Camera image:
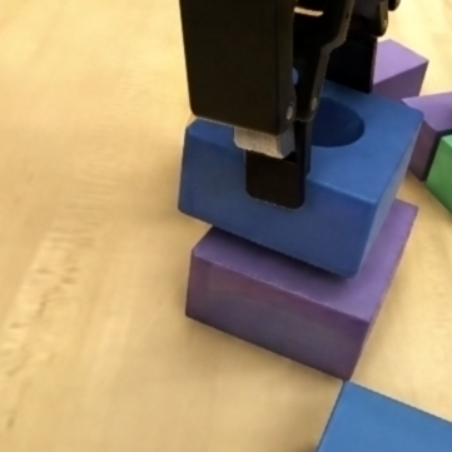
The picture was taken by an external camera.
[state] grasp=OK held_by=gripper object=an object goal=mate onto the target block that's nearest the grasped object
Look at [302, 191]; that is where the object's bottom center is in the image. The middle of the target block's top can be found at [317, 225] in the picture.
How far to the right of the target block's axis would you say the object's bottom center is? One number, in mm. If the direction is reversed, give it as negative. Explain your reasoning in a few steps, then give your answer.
Bottom at [302, 191], target block at [317, 225]
Gap along the axis ≈ 9.4 mm
Pushed straight on, it lands at [298, 207]
Its miss has a component of 22.3 px to the left
Scale that way ≈ 2.31 px/mm
Offset = 22.3 / 2.31 = 9.7 mm
=> -9.7
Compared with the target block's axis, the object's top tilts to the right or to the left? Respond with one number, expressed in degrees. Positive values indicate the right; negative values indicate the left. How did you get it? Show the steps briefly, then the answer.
Bottom at [302, 191]
30 mm back along its center line: [314, 135]
If it were straight, that would be at [313, 135]
The difference has a component of 0.5 px to the right
At about 2.47 px/mm, that's 0.5 / 2.47 = 0.2 mm
Its top leans asin(0.2 / 30) = 0° that way
=> 0
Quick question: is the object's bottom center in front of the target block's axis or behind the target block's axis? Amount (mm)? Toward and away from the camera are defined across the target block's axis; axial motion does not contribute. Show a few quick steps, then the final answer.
Bottom at [302, 191], target block at [317, 225]
Gap along the axis ≈ 9.4 mm
Pushed straight on, it lands at [298, 207]
Its miss has a component of 13.6 px away from the viewer
Scale that way ≈ 1.54 px/mm
Offset = 13.6 / 1.54 = 8.8 mm
=> Behind, 8.8 mm
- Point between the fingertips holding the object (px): [315, 163]
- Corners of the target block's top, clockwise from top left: [276, 151], [420, 205], [372, 323], [188, 250]
